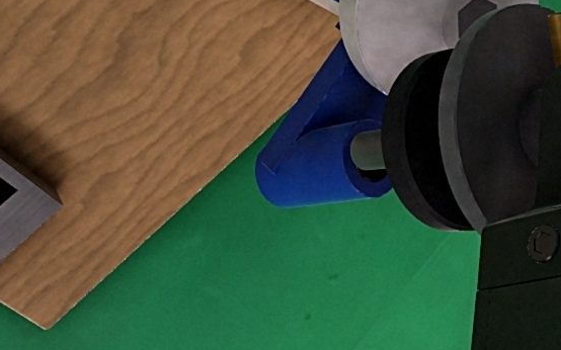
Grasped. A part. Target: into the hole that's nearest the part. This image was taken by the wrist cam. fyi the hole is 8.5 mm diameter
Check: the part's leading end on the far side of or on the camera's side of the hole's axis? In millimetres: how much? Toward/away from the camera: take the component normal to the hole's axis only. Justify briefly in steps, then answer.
Leading end at (363, 151), hole at (372, 157)
Gap along the axis ≈ 3.1 mm
Pushed straight in, it lands at (353, 152)
Its miss has a component of 18.4 px towards the camera
Scale that way ≈ 3.62 px/mm
Offset = 18.4 / 3.62 = 5.1 mm
So: Camera's side, 5.1 mm
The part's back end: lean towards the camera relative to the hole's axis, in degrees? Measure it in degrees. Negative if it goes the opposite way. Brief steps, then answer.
If it were straight, the part would be seen about 41° from end-on
It's seen about 39° from end-on
Its back end leans 41 - 39 = 2° towards the camera, so its leading end points away from the camera
So: +2
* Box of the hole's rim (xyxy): [356, 137, 387, 178]
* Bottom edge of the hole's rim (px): (375, 178)
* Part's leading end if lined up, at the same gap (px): (382, 156)
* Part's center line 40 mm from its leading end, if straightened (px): (511, 131)
